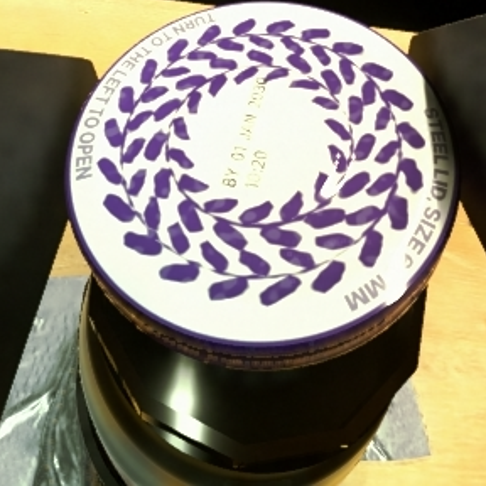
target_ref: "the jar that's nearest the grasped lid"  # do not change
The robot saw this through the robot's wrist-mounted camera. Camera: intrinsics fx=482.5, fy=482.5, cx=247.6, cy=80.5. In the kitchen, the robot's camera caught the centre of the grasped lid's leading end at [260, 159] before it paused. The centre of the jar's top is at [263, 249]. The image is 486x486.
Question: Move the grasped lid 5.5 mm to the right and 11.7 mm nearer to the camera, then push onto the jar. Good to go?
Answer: Not yet. Tilt the grasped lid's back end 9.1 deg to the right and 8.0 deg further from the camera, pivoting on its lower end. Then make that move, and guide it straight on.
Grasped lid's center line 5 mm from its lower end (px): [259, 145]
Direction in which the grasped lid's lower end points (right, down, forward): [0.06, 0.61, 0.79]
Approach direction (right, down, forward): [-0.14, 0.67, 0.73]
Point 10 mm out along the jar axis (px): [272, 223]
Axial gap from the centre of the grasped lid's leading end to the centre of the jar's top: 9.4 mm
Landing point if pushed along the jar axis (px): [252, 185]
